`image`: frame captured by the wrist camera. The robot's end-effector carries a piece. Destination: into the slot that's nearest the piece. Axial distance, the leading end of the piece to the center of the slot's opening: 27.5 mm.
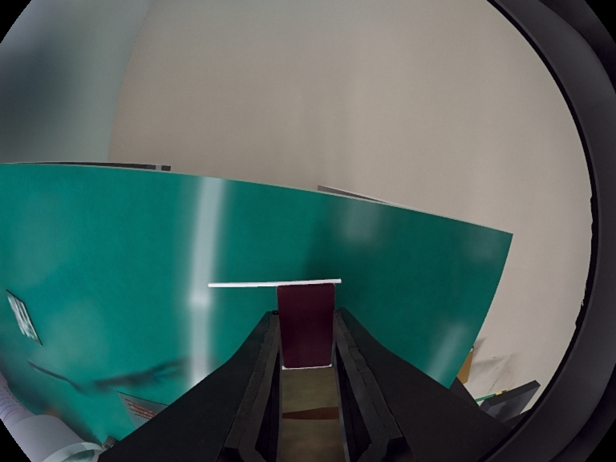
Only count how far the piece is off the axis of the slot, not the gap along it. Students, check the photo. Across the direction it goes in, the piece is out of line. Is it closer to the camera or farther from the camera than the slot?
Farther

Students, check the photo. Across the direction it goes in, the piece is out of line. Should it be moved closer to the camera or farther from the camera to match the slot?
Closer

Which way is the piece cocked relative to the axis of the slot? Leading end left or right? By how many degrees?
3.7° right
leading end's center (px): (281, 368)
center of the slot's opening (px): (320, 413)
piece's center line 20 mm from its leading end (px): (278, 333)
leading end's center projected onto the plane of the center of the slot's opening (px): (282, 404)
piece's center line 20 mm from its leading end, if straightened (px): (281, 334)
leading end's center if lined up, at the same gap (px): (324, 378)
